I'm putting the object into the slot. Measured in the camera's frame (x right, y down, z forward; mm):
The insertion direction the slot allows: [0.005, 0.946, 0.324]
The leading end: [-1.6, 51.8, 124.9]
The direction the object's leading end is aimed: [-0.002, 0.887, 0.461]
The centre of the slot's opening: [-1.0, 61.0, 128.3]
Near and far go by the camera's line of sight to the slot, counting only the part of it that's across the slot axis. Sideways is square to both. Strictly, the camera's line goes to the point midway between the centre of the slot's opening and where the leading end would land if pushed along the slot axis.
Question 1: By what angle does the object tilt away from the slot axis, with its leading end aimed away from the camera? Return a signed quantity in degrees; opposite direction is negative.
8.6

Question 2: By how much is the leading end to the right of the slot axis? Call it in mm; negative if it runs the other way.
-1

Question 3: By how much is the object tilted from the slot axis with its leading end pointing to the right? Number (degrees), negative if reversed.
-0.2

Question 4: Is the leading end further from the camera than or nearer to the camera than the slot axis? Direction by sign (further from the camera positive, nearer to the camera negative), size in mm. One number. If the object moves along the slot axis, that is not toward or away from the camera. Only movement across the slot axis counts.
0
